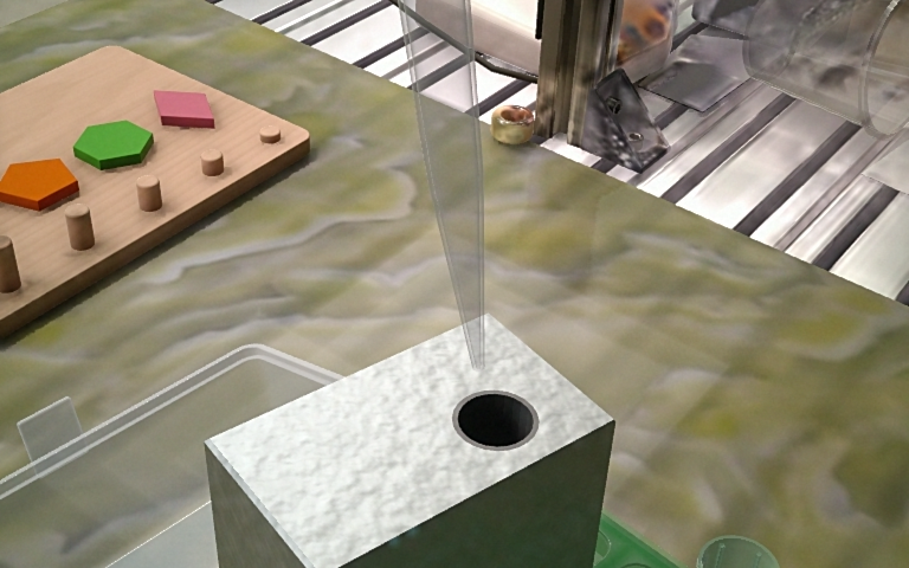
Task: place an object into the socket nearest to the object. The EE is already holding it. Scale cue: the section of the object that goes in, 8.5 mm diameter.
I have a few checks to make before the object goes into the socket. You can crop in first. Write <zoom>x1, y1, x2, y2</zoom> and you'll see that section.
<zoom>320, 190, 670, 540</zoom>
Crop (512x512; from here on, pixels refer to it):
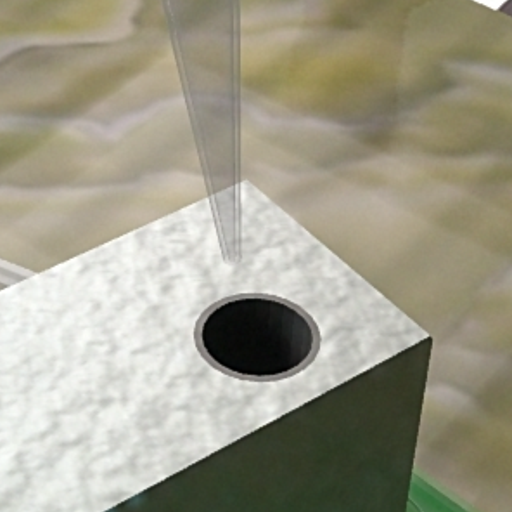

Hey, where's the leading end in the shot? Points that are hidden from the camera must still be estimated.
(232, 259)

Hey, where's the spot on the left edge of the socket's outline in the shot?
(201, 332)

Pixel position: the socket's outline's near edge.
(254, 376)

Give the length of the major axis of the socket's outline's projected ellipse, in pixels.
111

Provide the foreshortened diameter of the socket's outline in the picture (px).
77

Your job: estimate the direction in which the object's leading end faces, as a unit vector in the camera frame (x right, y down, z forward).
[0.11, 0.82, 0.57]

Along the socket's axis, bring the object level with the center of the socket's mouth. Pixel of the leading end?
(228, 322)

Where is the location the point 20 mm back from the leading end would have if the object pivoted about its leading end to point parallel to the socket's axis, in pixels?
(241, 116)

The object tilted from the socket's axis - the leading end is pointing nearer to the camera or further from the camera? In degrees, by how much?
3° nearer

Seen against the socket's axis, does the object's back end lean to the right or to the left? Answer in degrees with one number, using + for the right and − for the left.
-8

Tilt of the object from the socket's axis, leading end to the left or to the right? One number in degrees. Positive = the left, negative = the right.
-8

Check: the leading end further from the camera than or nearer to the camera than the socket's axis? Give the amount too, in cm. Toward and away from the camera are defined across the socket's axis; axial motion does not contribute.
0.19 cm further

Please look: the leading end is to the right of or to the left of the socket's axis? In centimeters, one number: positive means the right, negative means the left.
-0.34

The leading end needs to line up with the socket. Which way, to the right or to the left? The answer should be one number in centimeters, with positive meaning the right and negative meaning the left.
0.34
